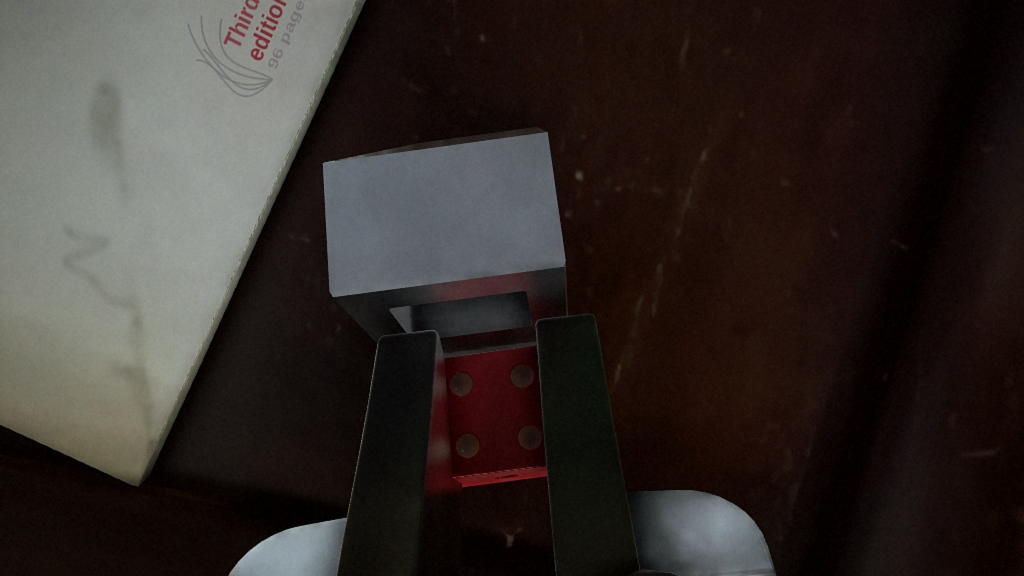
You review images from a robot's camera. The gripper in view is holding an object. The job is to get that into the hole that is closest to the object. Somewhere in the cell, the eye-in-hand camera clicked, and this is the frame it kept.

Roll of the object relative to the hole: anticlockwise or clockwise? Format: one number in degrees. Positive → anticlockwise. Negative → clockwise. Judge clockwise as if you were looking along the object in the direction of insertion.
1

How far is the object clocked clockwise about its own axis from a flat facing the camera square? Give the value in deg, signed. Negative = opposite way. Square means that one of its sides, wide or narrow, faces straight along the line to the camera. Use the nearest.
-4

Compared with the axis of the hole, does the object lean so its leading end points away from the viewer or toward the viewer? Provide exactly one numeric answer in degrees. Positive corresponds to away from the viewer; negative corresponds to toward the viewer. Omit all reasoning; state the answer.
0

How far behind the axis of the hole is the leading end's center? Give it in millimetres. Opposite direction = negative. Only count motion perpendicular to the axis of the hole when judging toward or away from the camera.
9

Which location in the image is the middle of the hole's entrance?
(465, 317)

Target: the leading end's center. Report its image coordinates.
(493, 363)

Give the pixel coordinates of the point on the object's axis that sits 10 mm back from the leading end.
(502, 439)

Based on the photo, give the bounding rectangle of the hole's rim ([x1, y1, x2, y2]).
[387, 290, 533, 341]

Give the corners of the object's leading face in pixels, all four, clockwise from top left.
(428, 359), (547, 342), (551, 366), (447, 381)

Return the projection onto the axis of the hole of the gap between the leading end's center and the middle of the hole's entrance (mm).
4

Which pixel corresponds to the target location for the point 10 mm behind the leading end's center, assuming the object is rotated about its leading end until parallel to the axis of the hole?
(502, 439)
